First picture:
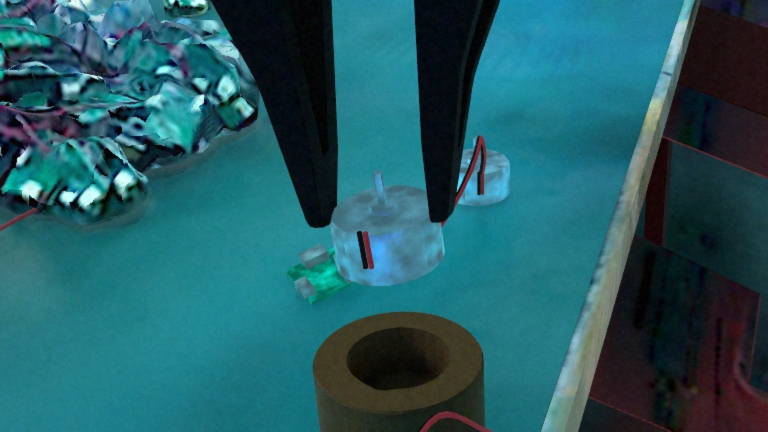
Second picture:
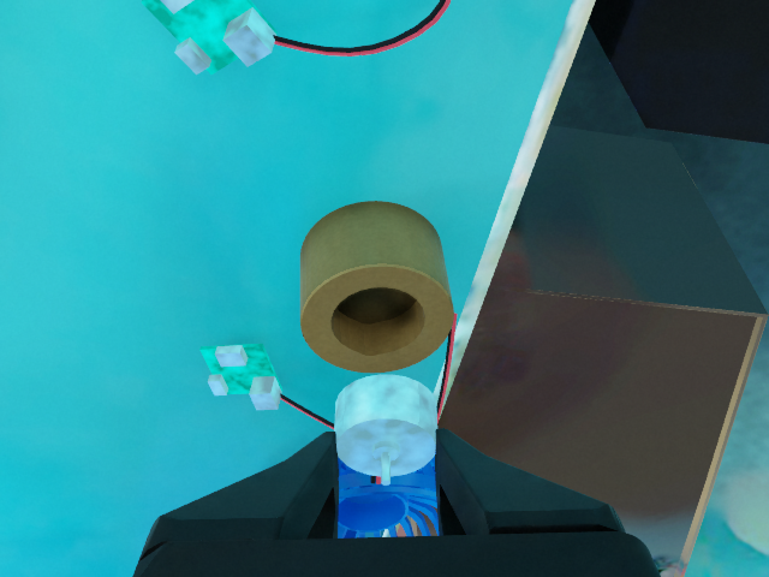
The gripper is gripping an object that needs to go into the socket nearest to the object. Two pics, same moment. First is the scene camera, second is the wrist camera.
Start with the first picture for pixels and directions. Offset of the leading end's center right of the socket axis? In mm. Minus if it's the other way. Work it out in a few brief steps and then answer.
Leading end at (390, 256), socket at (397, 357)
Gap along the axis ≈ 27.6 mm
Pushed straight in, it lands at (397, 358)
Its miss has a component of 0.2 px right
Scale that way ≈ 4.26 px/mm
Offset = 0.2 / 4.26 = 0.0 mm
So: 0.0
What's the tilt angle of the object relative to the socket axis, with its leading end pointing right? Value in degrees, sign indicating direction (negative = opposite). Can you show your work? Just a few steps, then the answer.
Leading end at (390, 256)
20 mm back along its center line: (377, 176)
If it were straight, that would be at (385, 175)
The difference has a component of 7.2 px left
At about 4.7 px/mm, that's 7.2 / 4.7 = 1.5 mm
Its rear end leans asin(1.5 / 20) = 4° that way, so its leading end points right
So: 4
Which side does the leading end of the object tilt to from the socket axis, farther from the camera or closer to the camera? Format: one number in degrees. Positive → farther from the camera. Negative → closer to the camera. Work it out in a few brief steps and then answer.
If it were straight, the object would be seen about 60° from end-on
It's seen about 60° from end-on
Its rear end leans 60 - 60 = 0°
So: 0
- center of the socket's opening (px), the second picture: (377, 323)
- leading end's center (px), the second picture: (385, 406)
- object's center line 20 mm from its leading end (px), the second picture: (385, 478)
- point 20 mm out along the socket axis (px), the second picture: (383, 381)
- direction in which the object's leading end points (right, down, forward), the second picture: [0.00, -0.70, 0.72]
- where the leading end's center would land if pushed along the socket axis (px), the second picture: (378, 323)
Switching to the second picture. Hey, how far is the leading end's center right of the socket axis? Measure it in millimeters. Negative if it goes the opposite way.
0.1
